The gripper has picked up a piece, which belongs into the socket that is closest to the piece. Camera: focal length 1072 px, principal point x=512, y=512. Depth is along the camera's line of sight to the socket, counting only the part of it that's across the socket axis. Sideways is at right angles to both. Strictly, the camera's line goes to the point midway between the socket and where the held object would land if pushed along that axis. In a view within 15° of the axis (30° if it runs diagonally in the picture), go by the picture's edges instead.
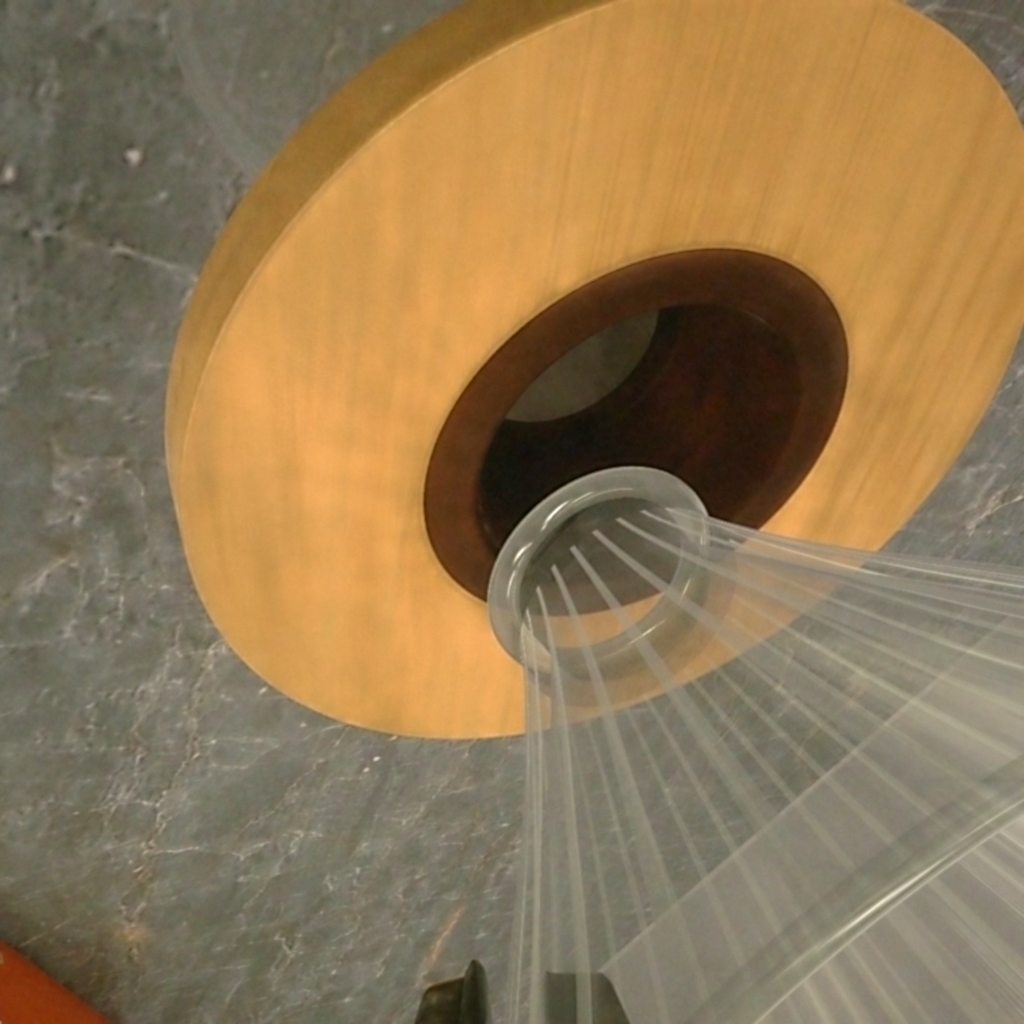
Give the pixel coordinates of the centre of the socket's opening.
x=645, y=457
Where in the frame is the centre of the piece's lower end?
x=598, y=570
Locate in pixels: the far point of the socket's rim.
x=694, y=545
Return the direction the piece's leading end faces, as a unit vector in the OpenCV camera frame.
[-0.39, -0.51, 0.77]
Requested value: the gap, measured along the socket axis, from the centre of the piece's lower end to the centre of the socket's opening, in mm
5.3 mm
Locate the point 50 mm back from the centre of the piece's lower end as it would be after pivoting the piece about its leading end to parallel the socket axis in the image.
x=788, y=897
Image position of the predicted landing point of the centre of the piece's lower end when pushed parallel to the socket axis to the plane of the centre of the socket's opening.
x=582, y=544
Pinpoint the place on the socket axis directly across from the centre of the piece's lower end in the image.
x=662, y=482
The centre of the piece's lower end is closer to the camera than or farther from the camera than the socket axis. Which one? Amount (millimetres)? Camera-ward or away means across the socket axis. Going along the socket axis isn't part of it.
Farther, 8.9 mm
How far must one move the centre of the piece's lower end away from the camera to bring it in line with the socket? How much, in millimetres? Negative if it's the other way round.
-8.9
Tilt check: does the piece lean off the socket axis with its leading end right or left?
Left
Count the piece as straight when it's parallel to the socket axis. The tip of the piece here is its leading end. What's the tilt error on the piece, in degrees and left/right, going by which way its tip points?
7° left
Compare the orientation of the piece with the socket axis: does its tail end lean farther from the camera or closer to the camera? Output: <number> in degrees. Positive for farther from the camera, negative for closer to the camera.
-8
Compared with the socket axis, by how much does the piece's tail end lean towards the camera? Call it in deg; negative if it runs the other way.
8
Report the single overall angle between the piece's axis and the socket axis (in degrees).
11°
